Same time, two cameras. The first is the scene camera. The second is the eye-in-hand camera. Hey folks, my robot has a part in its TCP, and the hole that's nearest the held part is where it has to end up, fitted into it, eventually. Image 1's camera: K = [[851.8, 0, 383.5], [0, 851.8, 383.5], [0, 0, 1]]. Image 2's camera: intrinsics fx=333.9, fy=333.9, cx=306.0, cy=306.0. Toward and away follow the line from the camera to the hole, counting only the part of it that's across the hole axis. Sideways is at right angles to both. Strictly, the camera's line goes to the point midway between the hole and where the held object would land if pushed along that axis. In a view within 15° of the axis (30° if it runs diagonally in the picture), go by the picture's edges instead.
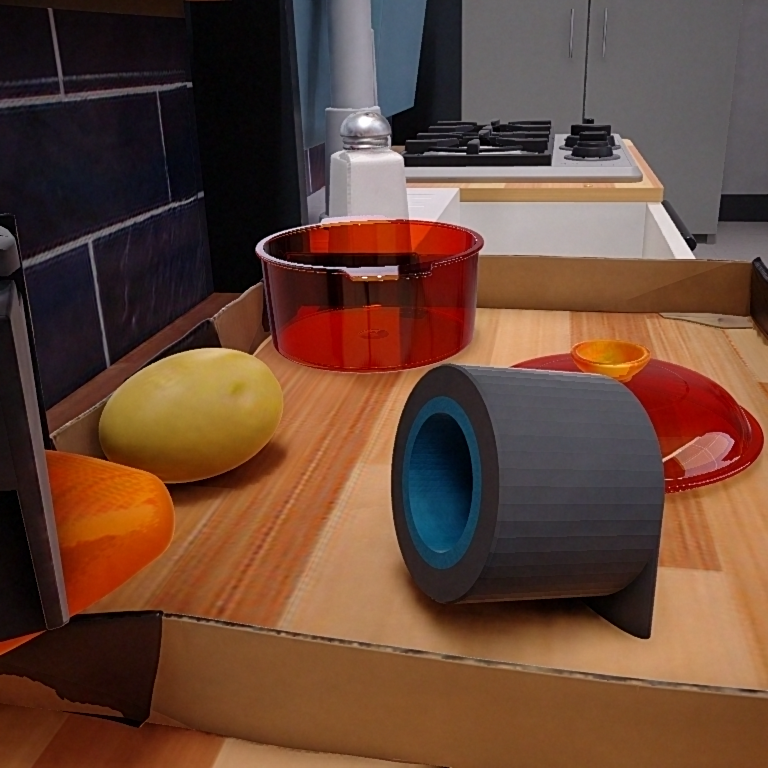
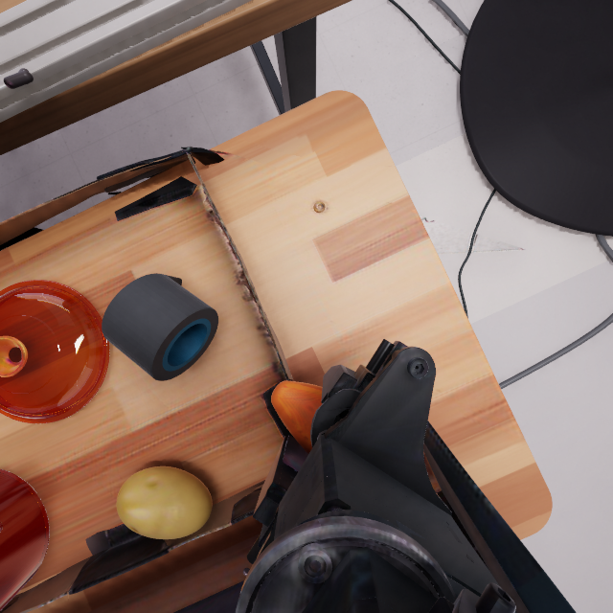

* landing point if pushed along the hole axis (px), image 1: [454, 508]
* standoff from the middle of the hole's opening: 49.9 mm
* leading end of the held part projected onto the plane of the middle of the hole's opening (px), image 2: [198, 332]
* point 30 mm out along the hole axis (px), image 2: [232, 378]

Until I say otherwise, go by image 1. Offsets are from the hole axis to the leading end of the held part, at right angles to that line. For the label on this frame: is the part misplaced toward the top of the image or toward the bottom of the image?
Bottom
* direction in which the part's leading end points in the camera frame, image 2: [-0.83, -0.55, 0.02]
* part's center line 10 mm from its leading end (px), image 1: [107, 522]
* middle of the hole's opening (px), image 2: [188, 344]
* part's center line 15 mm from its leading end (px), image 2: [300, 406]

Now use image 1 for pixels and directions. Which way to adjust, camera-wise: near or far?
Far.

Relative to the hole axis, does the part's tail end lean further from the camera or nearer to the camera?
further

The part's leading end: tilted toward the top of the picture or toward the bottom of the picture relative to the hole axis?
up
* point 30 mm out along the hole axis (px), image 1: [284, 480]
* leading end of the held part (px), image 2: [274, 388]
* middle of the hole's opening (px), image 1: [438, 481]
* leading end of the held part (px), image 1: [174, 509]
